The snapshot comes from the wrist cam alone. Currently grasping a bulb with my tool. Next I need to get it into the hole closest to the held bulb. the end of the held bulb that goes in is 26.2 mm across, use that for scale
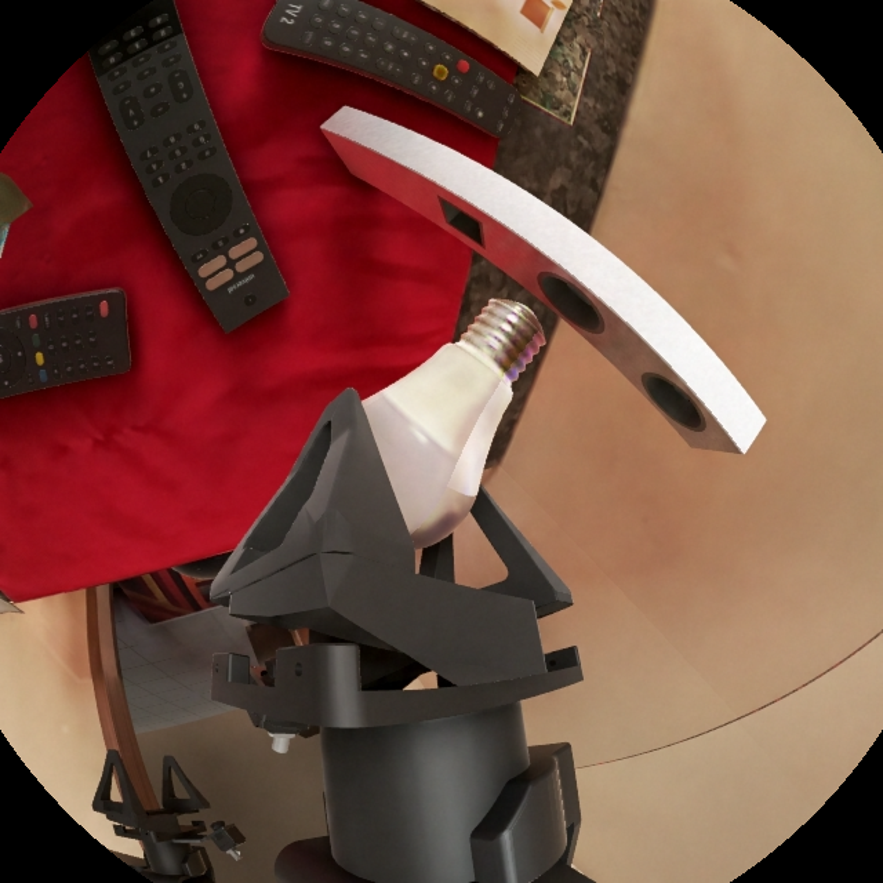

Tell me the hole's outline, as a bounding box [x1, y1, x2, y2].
[542, 276, 599, 329]
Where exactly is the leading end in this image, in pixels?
(526, 310)
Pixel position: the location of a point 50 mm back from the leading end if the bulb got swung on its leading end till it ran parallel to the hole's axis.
(437, 409)
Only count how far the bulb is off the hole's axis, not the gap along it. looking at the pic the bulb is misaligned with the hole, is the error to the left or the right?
to the left
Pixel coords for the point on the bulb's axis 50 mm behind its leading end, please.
(444, 414)
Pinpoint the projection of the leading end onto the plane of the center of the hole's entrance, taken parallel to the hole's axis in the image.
(551, 283)
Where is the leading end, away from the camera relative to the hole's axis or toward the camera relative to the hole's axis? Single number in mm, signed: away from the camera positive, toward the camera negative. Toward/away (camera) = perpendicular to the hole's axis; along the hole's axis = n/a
-1.8
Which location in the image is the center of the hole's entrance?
(570, 303)
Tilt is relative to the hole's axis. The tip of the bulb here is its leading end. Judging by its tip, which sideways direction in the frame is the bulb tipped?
Left
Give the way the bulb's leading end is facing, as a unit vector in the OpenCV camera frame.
[0.61, -0.78, -0.14]
